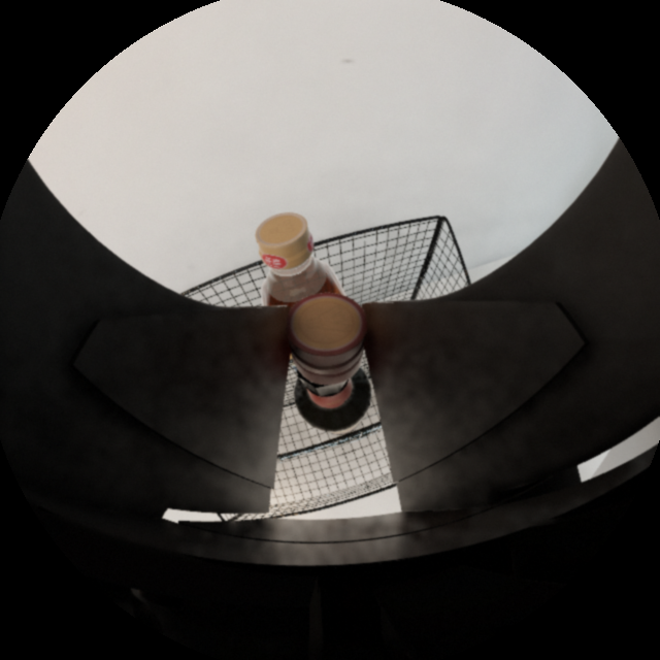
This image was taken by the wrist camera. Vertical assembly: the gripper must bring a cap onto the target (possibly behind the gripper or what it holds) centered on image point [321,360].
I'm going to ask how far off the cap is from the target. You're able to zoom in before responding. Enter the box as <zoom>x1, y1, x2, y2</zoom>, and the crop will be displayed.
<zoom>270, 310, 390, 430</zoom>
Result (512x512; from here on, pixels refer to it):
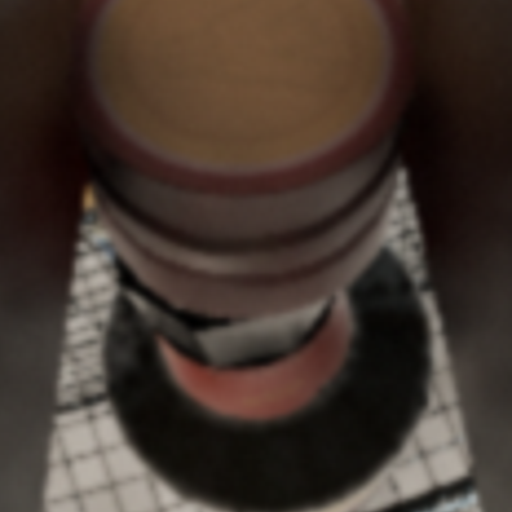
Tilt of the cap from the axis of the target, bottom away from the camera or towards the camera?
towards
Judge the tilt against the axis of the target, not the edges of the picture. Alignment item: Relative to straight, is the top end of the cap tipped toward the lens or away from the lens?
The top end is tipped 10.6° away from the lens.
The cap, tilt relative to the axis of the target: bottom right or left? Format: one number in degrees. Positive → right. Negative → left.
-6.4
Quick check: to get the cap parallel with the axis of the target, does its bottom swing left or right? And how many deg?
right, 6.4°
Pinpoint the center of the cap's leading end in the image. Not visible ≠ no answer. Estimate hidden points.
(246, 191)
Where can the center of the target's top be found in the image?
(219, 215)
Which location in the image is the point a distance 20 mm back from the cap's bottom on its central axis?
(240, 75)
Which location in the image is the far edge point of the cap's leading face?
(209, 80)
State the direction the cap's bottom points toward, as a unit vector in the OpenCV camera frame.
[0.02, 0.62, 0.78]
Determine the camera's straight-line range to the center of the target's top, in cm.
11.5 cm
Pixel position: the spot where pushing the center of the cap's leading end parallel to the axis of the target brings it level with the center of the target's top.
(250, 208)
